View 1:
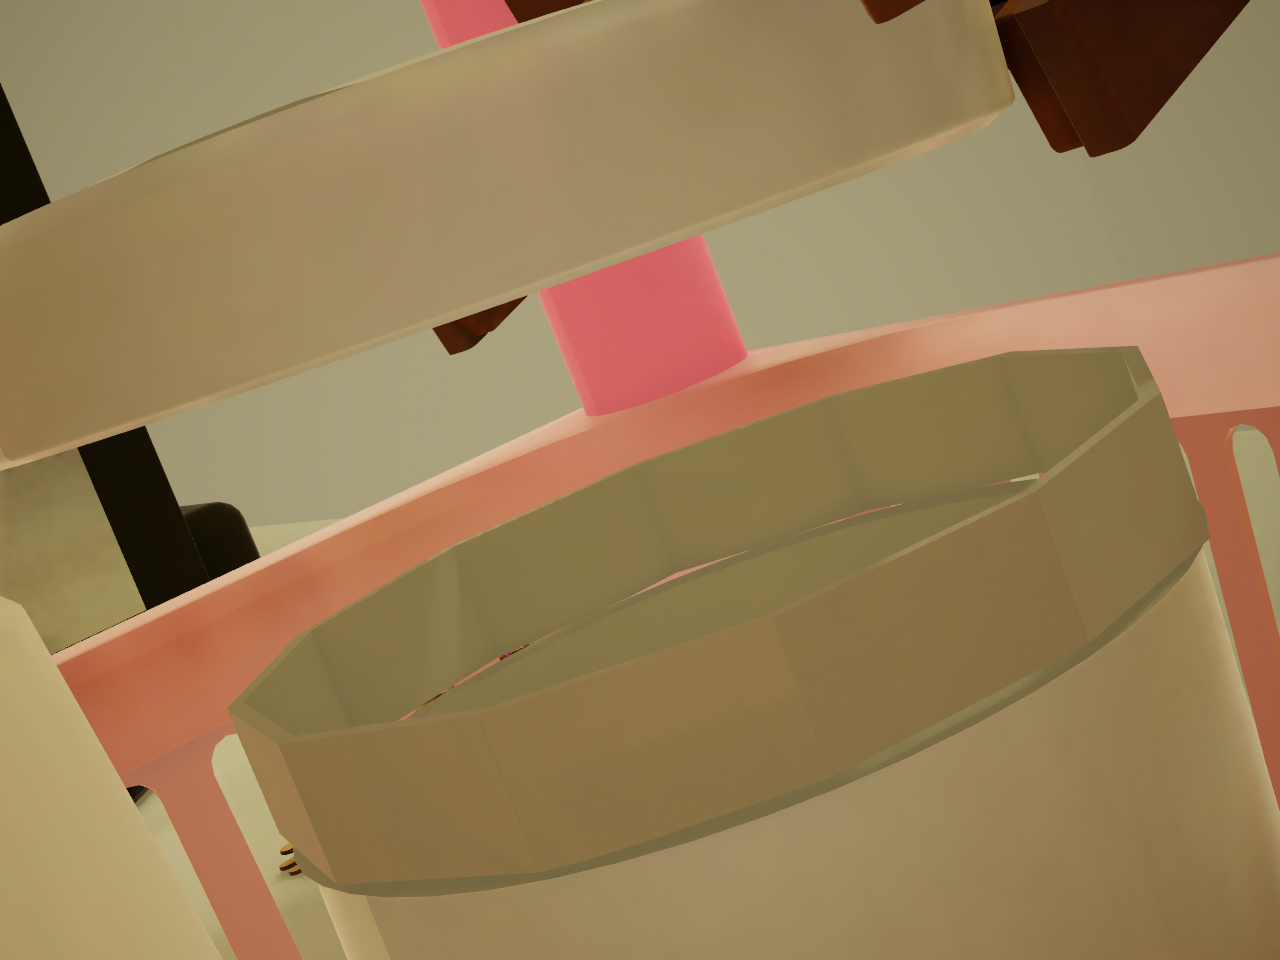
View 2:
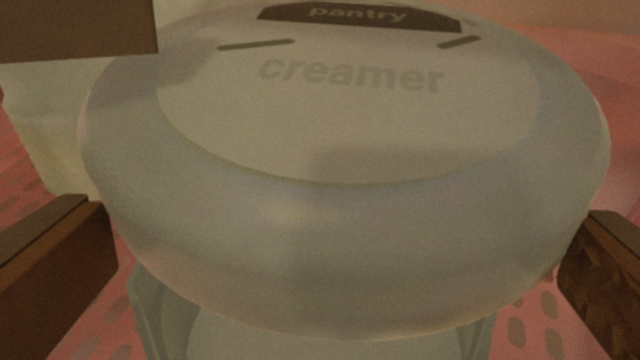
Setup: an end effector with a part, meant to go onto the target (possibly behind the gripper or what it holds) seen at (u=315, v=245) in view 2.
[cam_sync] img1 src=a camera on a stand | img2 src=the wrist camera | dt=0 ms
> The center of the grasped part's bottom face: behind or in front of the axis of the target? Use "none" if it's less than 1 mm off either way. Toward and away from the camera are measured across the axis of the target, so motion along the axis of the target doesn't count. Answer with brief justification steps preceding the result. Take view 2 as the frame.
View 2: leading end at [340, 142], target at [315, 245]
View 1: leading end at [493, 297], target at [687, 524]
Let g be the gap along the axis, d the offset away from view 2's camera, and s the offset to the right in view 2
s ≈ 5.2 mm
In view 2 it looks 20.7 mm out along the axis: 0.69 g + 0.73 d - 0.03 s = 20.7
In view 1 it looks 22.9 mm out along the axis: 0.98 g - 0.14 d + 0.13 s = 22.9
Solving: g = 23.6 mm, d = 6.3 mm
Answer: Behind
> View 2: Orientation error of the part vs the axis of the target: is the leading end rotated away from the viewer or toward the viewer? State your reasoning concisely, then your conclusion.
If it were straight, the part would be seen about 57° from end-on
It's seen about 54° from end-on
Its top leans 57 - 54 = 3° toward the viewer, so its leading end points away from the viewer
Answer: Away
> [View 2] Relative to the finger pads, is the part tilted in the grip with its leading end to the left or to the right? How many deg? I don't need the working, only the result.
0 deg
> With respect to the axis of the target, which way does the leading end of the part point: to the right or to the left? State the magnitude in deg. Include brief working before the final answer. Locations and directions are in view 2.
Leading end at [340, 142]
10 mm back along its center line: [341, 100]
If it were straight, that would be at [341, 98]
The difference has a component of 0.5 px to the right
At about 5.27 px/mm, that's 0.5 / 5.27 = 0.1 mm
Its top leans asin(0.1 / 10) = 1° that way, so its leading end points to the left
Answer: 1 deg left
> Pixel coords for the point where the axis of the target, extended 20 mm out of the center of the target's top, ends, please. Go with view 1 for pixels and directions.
[602, 300]
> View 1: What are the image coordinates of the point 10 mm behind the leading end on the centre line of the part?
[451, 180]
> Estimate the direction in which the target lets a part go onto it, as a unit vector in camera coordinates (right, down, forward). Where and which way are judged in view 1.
[0.35, 0.92, 0.16]
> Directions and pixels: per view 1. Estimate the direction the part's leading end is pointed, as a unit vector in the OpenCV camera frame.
[0.33, 0.94, 0.12]
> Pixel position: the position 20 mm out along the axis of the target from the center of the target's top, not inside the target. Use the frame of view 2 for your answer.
[314, 175]
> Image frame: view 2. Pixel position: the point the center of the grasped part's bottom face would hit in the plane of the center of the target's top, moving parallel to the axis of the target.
[338, 225]
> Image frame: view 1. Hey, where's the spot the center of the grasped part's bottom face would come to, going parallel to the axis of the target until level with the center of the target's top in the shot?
[596, 562]
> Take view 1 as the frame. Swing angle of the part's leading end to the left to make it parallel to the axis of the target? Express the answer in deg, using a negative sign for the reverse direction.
-2
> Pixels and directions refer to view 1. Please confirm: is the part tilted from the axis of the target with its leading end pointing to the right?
No
